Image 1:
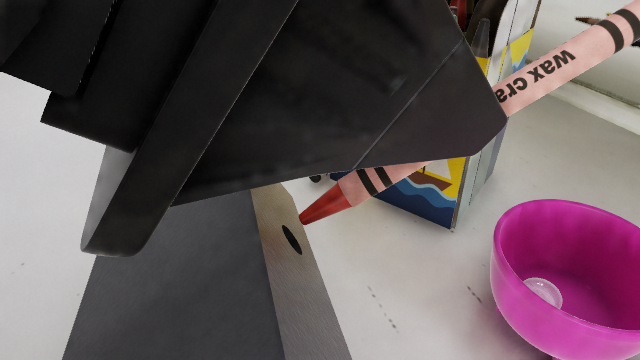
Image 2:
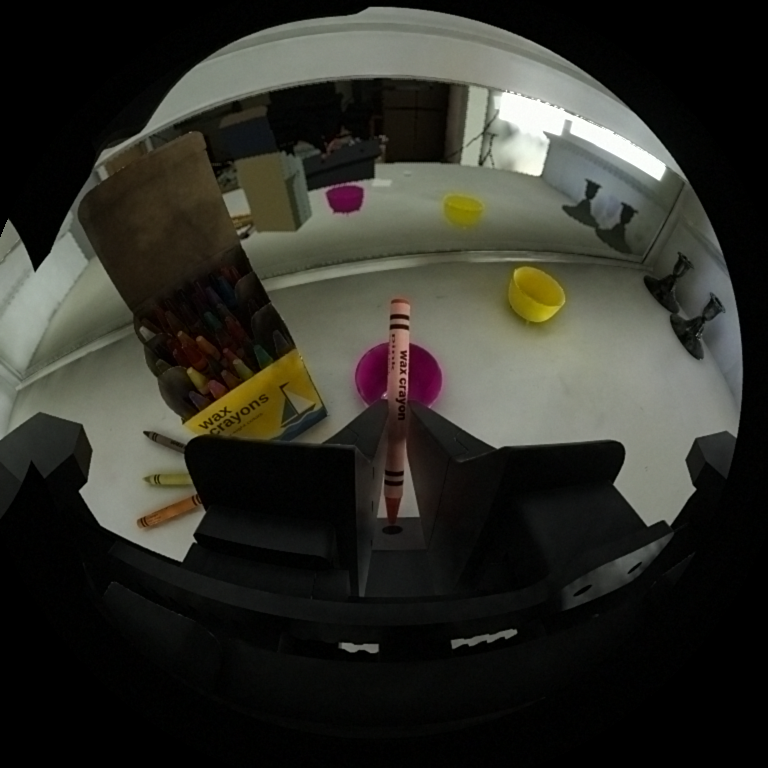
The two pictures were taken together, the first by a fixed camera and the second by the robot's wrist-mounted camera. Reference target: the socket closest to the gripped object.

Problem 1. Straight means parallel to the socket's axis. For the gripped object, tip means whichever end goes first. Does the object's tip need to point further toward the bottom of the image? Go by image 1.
Yes
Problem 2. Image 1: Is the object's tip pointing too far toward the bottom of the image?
No
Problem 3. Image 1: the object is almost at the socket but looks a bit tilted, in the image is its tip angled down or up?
its tip is angled up.
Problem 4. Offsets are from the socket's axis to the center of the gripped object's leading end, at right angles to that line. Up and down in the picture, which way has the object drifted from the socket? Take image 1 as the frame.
Up
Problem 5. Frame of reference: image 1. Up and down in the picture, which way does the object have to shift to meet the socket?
Down
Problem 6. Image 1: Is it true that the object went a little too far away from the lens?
No
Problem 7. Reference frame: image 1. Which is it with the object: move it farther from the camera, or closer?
Move it farther from the camera, 2.6 mm.
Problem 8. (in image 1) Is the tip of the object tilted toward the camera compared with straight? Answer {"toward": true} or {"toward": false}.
{"toward": false}
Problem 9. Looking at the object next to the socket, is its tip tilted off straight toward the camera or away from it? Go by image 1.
Its tip is tilted off away from the camera.
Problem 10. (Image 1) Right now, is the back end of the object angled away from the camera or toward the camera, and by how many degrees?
Toward the camera, 5 degrees
